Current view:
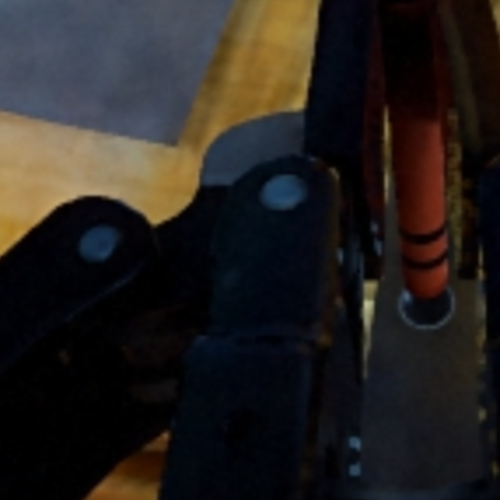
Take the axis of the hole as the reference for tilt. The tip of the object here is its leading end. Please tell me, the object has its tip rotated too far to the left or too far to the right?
Too far to the left.
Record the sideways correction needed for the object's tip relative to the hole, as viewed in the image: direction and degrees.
Right, 2°
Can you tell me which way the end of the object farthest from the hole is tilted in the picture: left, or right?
Right
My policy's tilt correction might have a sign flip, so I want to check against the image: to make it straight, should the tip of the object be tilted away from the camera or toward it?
The tip should be tilted away from the camera.
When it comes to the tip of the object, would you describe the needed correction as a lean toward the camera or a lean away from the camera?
Away
